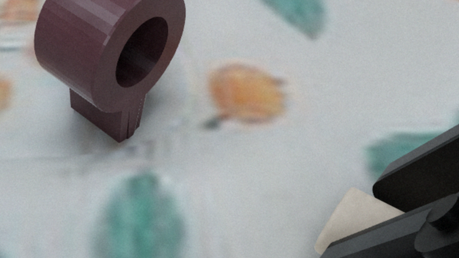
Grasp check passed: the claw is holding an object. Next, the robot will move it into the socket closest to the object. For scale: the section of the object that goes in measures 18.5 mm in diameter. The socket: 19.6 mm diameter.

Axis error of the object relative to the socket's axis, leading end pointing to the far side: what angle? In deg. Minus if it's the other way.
2
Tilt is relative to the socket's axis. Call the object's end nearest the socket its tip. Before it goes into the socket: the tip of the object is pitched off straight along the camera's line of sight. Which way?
Away from the lens
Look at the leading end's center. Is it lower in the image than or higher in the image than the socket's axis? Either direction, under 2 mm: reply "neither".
lower
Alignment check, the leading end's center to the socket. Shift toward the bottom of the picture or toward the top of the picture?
up
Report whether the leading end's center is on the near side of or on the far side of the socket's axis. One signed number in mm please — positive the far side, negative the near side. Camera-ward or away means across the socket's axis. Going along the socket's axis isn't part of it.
11
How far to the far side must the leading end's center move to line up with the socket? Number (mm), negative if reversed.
-11
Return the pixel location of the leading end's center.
[332, 217]
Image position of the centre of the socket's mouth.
[142, 52]
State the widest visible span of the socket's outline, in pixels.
80
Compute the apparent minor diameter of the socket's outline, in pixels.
36
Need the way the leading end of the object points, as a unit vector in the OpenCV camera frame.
[-0.75, -0.45, 0.49]
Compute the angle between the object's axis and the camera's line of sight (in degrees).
86
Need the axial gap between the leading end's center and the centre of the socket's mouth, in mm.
55
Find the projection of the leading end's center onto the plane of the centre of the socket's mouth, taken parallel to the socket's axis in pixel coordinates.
[141, 90]
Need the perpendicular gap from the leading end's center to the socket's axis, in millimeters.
14
